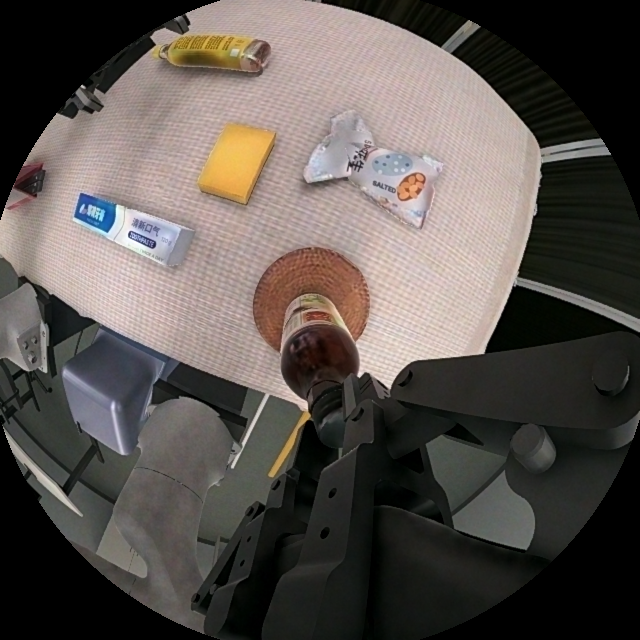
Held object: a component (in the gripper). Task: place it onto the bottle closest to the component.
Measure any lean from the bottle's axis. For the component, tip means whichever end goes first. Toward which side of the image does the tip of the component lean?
Left
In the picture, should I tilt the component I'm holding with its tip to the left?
No
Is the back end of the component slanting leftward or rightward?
It slants rightward.
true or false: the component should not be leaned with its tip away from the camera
false
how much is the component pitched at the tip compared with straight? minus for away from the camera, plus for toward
+4°
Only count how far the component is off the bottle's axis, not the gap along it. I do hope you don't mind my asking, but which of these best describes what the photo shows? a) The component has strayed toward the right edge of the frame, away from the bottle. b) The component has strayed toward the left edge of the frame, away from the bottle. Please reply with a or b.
a
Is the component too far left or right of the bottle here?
right
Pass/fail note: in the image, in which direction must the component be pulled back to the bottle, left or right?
Left
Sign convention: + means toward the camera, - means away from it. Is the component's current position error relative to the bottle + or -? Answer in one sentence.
The error is +.
